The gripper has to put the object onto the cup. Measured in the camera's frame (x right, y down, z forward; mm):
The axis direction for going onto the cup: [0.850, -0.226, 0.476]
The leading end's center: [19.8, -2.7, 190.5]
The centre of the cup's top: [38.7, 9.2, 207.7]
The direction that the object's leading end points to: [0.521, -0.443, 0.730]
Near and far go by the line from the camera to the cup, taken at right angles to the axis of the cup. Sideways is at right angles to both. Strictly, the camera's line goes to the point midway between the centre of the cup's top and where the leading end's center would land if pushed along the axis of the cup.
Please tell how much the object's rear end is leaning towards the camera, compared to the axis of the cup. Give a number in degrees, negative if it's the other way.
20
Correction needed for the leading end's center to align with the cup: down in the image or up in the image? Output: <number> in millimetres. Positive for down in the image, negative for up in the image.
15.8
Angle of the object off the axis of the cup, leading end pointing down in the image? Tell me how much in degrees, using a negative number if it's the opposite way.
-18
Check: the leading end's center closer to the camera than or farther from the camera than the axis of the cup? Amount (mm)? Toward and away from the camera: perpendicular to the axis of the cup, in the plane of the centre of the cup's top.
9.0 mm closer
